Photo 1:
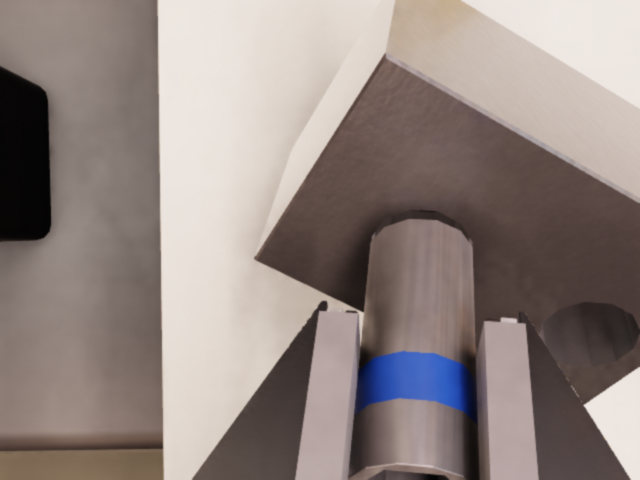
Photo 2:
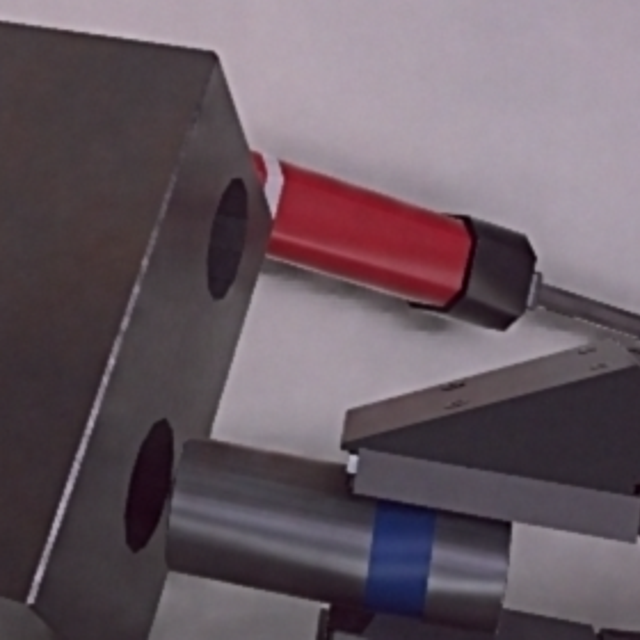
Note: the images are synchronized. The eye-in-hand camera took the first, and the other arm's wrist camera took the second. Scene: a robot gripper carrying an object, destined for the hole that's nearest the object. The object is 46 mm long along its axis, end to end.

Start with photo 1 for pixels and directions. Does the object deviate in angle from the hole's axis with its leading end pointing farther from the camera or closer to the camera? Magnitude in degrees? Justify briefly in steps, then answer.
Leading end at (420, 251)
30 mm back along its center line: (415, 393)
If it were straight, that would be at (413, 375)
The difference has a component of 20.3 px farther from the camera
At about 3.95 px/mm, that's 20.3 / 3.95 = 5.1 mm
Its rear end leans asin(5.1 / 30) = 10° that way, so its leading end points closer to the camera
Final answer: closer, 10°
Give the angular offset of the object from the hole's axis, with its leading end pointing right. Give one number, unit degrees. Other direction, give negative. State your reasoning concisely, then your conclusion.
Leading end at (420, 251)
30 mm back along its center line: (415, 393)
If it were straight, that would be at (413, 375)
The difference has a component of 3.9 px right
At about 6.31 px/mm, that's 3.9 / 6.31 = 0.6 mm
Its rear end leans asin(0.6 / 30) = 1° that way, so its leading end points left
Final answer: -1
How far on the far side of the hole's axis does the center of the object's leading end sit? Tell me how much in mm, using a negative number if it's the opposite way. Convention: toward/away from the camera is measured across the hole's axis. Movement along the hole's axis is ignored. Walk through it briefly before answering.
Photo 1: leading end at (420, 251), hole at (420, 249)
Photo 2: leading end at (178, 502), hole at (150, 485)
Let g be the gap along the axis, d the offset away from photo 1's camera, and s the offset to the right in photo 1
s ≈ -0.1 mm
In photo 1 it looks 0.4 mm out along the axis: 0.65 g + 0.76 d = 0.4
In photo 2 it looks 4.5 mm out along the axis: 0.96 g + 0.28 d - 0.08 s = 4.5
Solving: g = 6.0 mm, d = -4.6 mm
Final answer: -4.6
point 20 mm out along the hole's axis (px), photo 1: (416, 321)
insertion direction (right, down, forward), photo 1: [0.15, -0.64, 0.76]
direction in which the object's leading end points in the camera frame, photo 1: [0.12, -0.76, 0.64]
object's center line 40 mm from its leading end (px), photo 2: (459, 557)
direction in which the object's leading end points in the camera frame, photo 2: [-0.96, -0.13, 0.26]
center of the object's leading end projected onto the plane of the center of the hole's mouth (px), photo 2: (139, 491)
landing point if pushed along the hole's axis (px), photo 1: (421, 231)
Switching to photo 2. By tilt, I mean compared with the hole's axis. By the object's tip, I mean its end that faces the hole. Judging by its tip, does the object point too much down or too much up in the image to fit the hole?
down
